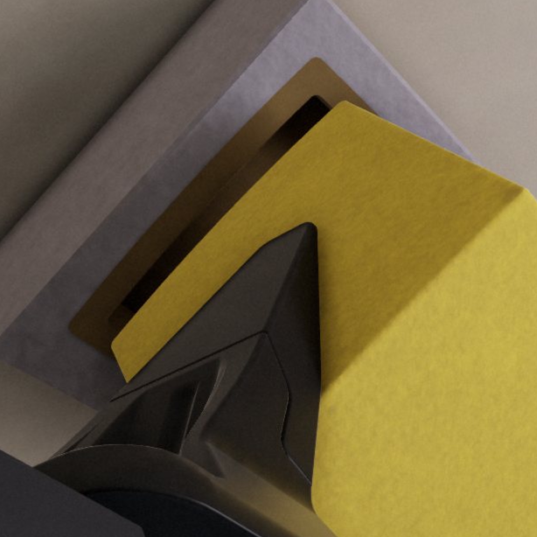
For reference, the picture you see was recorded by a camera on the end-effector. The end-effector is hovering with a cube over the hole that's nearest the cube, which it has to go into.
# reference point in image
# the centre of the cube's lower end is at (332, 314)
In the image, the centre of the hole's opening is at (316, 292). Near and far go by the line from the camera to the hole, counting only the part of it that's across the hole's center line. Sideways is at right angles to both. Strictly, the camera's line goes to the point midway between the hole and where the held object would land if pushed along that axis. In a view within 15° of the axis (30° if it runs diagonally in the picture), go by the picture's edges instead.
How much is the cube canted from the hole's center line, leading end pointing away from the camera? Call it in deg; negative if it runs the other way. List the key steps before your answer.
Leading end at (332, 314)
50 mm back along its center line: (459, 439)
If it were straight, that would be at (442, 462)
The difference has a component of 6.6 px toward the camera
At about 4.61 px/mm, that's 6.6 / 4.61 = 1.4 mm
Its tail end leans asin(1.4 / 50) = 2° that way, so its leading end points away from the camera
Answer: +2
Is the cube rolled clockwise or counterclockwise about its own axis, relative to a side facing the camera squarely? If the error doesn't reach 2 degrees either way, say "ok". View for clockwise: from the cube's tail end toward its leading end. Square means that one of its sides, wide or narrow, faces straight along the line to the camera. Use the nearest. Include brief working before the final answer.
Across its leading end, its midline runs from (226, 429) to (436, 202)
Square to the camera, that would run from (221, 425) to (440, 206)
So it's rolled about 3° counterclockwise
Answer: Counterclockwise
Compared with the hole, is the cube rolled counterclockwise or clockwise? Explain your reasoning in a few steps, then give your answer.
Across its leading end, its midline runs from (226, 429) to (436, 202)
Matched to the hole, that would run from (233, 433) to (431, 196)
So it's rolled about 3° clockwise
Answer: Clockwise
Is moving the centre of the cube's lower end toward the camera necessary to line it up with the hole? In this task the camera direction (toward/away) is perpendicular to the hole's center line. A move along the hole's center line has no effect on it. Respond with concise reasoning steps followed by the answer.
Leading end at (332, 314), hole at (316, 292)
Gap along the axis ≈ 16.7 mm
Pushed straight in, it lands at (306, 279)
Its miss has a component of 16.2 px toward the camera
Scale that way ≈ 3.99 px/mm
Offset = 16.2 / 3.99 = 4.1 mm
Answer: No
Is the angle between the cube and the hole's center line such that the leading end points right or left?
Left
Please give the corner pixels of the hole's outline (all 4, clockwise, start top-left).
(313, 85), (495, 266), (318, 456), (99, 323)
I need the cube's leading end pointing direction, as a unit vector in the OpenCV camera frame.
[-0.48, -0.38, 0.79]
